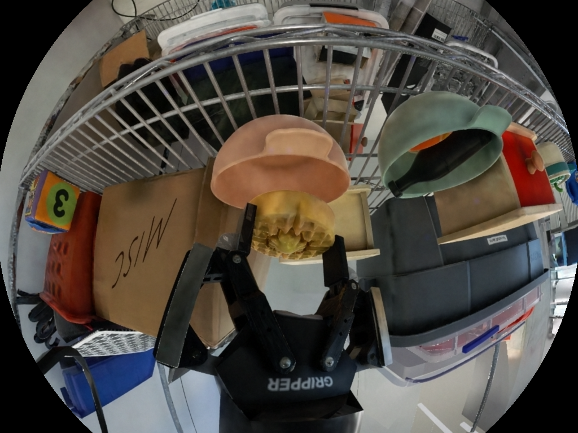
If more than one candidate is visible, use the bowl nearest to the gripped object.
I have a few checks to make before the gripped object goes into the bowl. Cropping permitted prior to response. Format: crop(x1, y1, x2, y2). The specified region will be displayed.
crop(160, 90, 410, 340)
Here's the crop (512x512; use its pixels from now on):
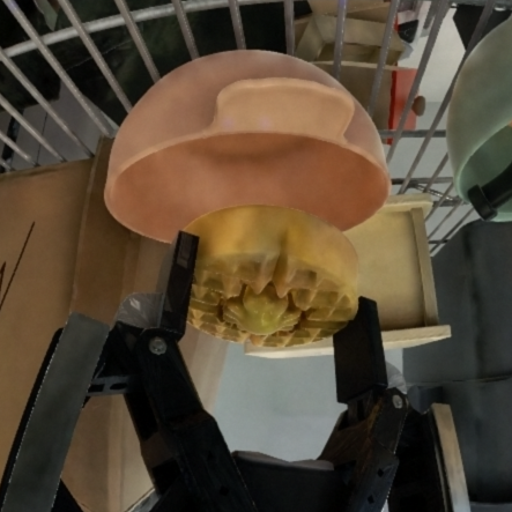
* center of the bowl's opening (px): [248, 208]
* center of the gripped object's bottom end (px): [266, 262]
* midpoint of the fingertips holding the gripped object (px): [274, 268]
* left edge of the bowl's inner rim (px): [117, 216]
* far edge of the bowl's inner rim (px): [252, 248]
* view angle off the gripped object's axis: 55.1 degrees
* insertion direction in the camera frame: [-0.05, -0.96, 0.27]
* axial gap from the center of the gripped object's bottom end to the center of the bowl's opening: 24 mm
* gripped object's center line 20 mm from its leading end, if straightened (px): [268, 311]
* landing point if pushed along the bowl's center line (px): [263, 208]

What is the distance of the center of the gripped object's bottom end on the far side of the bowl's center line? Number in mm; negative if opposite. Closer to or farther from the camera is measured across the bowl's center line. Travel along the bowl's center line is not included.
1

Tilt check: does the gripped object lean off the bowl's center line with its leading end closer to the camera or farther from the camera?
farther

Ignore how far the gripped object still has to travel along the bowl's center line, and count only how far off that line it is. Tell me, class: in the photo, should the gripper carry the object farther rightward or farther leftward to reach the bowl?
It should carry it farther leftward.

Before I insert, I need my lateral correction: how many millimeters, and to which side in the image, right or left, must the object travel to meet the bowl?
6 mm, left
